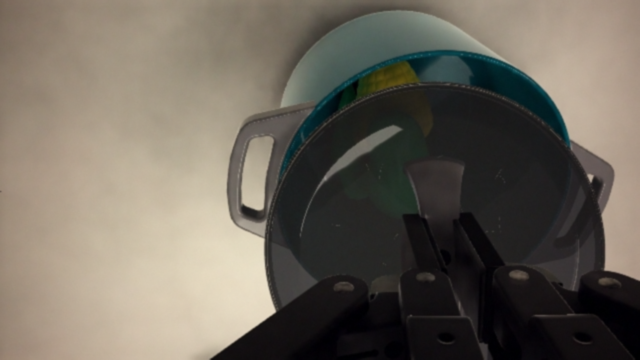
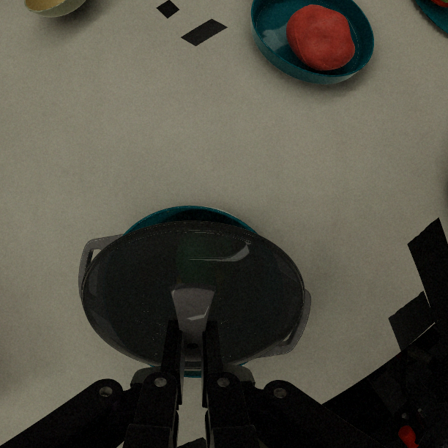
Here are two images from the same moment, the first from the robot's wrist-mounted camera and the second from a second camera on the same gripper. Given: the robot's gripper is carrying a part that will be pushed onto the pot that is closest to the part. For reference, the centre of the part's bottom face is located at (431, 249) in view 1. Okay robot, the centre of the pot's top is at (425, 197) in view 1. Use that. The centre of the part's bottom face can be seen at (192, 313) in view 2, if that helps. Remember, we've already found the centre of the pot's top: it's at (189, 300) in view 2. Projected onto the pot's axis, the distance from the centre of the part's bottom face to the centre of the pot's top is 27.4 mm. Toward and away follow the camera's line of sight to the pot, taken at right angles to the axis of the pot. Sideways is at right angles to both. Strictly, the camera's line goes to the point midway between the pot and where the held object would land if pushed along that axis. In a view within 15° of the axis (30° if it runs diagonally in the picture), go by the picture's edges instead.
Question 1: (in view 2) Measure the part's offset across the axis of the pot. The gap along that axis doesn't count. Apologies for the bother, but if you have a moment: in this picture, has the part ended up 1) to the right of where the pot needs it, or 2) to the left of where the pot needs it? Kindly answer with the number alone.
1
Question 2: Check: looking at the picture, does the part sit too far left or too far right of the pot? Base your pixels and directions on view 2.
Too far right
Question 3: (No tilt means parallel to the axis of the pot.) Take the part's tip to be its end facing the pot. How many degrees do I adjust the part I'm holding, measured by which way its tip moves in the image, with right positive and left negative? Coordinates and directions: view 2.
13°
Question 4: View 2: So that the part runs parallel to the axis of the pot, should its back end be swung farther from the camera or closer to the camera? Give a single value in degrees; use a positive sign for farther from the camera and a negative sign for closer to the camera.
-27
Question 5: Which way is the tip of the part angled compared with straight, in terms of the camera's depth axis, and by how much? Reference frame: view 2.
Toward the camera, 27°
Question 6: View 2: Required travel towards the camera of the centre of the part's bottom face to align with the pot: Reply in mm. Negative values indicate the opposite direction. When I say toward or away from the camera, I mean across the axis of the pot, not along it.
-4.7
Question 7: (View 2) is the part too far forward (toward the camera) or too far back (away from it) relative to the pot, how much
too far forward, 4.7 mm
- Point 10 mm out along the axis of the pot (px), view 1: (432, 212)
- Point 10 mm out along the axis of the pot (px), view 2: (187, 306)
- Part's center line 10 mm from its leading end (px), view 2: (192, 329)
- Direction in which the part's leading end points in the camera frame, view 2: [0.00, -0.63, 0.78]
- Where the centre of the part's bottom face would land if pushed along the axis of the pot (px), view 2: (197, 295)
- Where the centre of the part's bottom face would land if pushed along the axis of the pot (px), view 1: (412, 206)
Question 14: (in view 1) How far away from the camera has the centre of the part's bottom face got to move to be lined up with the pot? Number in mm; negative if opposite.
-1.1
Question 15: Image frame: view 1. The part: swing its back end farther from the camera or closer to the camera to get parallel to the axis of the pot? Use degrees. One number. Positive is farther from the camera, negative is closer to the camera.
+30
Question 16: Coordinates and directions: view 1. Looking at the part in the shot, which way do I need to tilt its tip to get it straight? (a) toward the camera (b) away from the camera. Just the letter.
a
